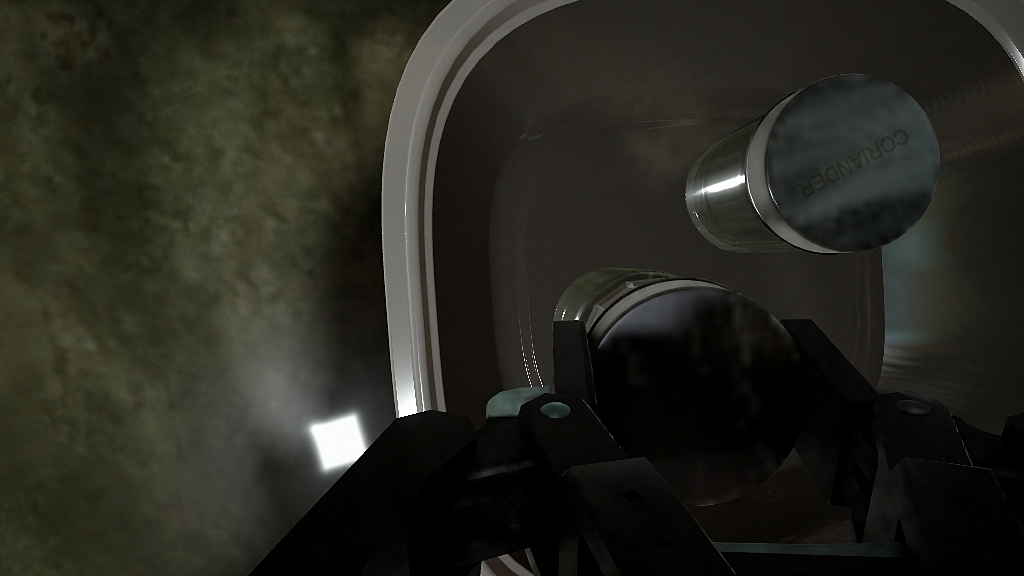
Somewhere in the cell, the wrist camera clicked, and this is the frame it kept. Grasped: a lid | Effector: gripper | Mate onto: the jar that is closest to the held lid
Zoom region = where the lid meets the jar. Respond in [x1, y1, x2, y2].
[520, 200, 890, 570]
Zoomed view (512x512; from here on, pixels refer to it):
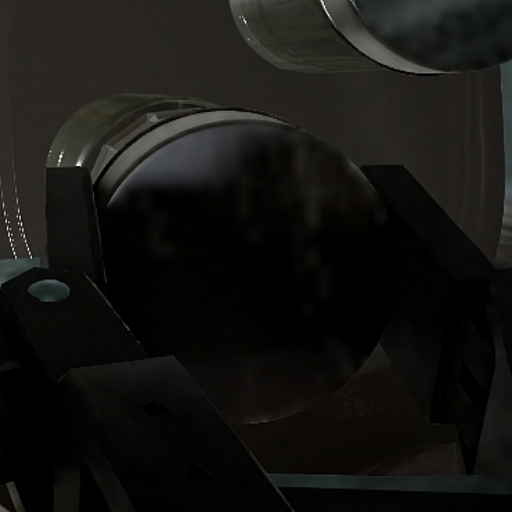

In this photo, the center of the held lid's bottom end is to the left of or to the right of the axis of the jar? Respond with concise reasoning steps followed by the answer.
Leading end at (222, 252), jar at (192, 213)
Gap along the axis ≈ 29.1 mm
Pushed straight on, it lands at (183, 227)
Its miss has a component of 8.9 px to the left
Scale that way ≈ 5.55 px/mm
Offset = 8.9 / 5.55 = 1.6 mm
Answer: left

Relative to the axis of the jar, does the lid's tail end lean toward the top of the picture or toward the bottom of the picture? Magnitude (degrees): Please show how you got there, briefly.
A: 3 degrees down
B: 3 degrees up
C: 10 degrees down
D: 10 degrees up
Leading end at (222, 252)
10 mm back along its center line: (235, 267)
If it were straight, that would be at (238, 263)
The difference has a component of 4.3 px toward the bottom of the picture
At about 6.96 px/mm, that's 4.3 / 6.96 = 0.6 mm
Its tail end leans asin(0.6 / 10) = 3° that way, so its leading end points toward the top of the picture
Answer: A

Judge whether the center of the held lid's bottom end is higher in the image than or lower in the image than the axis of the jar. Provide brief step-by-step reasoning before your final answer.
Leading end at (222, 252), jar at (192, 213)
Gap along the axis ≈ 29.1 mm
Pushed straight on, it lands at (183, 227)
Its miss has a component of 13.4 px toward the bottom of the picture
Scale that way ≈ 5.55 px/mm
Offset = 13.4 / 5.55 = 2.4 mm
Answer: lower

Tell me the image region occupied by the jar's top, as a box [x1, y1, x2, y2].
[88, 109, 295, 317]

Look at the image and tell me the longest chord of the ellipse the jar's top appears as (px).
209 px

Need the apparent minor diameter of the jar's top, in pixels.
204 px

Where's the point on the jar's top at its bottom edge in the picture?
(192, 318)

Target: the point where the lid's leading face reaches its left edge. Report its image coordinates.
(75, 251)

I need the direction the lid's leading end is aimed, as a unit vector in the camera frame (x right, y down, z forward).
[0.03, -0.10, 0.99]

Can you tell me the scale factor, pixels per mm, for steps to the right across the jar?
5.5
